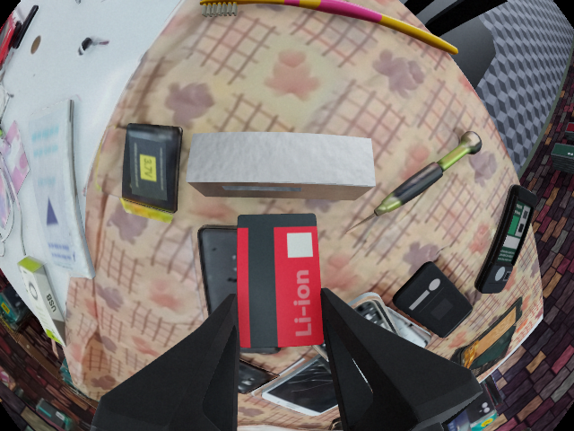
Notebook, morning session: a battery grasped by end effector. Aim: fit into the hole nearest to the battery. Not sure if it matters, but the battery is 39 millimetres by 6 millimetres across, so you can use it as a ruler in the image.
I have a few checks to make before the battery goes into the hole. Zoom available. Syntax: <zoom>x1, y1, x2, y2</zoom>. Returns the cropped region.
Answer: <zoom>150, 160, 370, 380</zoom>
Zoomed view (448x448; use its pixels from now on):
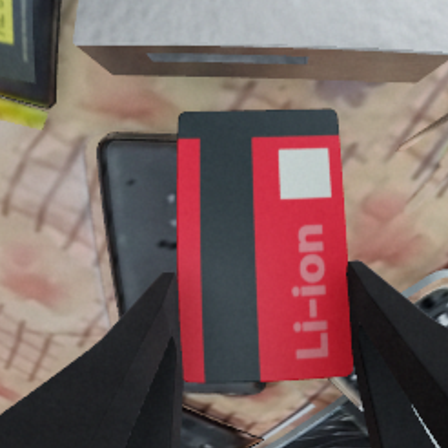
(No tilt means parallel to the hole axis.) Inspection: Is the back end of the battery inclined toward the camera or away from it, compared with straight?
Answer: The back end is inclined 10° toward the camera.
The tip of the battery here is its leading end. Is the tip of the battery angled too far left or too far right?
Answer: Too far left
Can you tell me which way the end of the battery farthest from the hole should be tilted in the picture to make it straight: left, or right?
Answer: Left
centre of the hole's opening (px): x=227, y=58
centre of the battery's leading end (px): x=257, y=113
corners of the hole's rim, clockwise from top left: x=145, y=53, x=309, y=56, x=306, y=64, x=152, y=61
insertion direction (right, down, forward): [0.02, -0.99, 0.16]
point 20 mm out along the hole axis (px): x=224, y=137
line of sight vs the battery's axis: 71°
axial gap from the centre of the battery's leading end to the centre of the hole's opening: 0.0138 m
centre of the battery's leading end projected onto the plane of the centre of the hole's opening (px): x=259, y=59
